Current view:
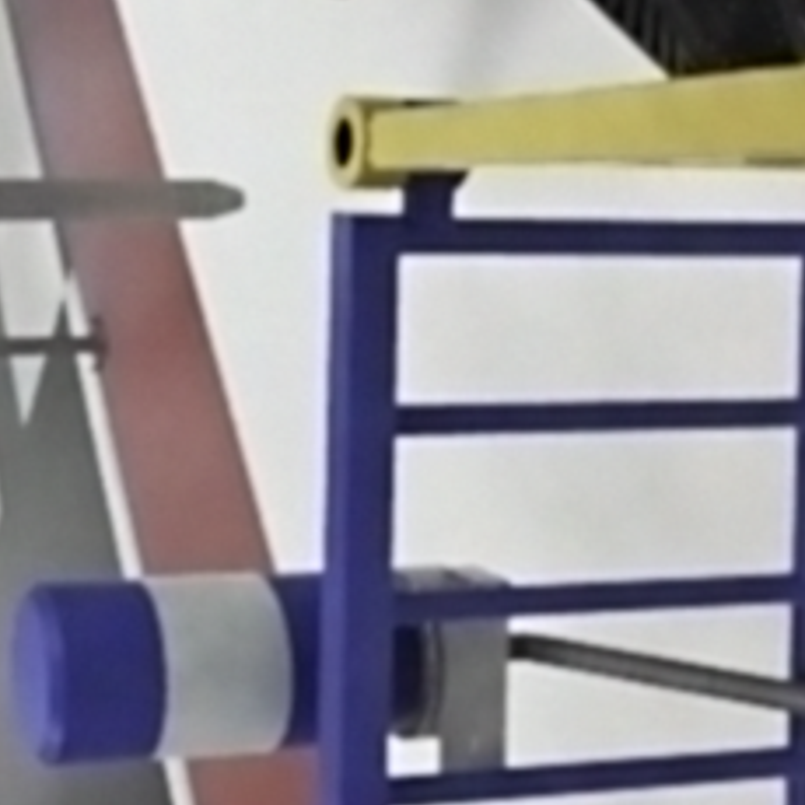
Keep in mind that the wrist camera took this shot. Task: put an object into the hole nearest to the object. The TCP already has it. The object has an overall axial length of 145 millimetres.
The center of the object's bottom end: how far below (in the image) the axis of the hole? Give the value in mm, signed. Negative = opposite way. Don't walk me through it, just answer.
8.5
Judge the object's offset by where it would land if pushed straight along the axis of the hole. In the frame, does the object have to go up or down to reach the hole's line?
It has to go up in the frame.
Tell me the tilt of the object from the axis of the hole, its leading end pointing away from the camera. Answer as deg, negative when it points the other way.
12
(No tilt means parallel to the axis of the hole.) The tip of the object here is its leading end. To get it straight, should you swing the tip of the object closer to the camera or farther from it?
closer
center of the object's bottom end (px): [239, 199]
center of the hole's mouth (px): [343, 142]
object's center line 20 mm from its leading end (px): [118, 199]
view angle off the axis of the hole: 66°
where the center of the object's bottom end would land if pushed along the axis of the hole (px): [341, 200]
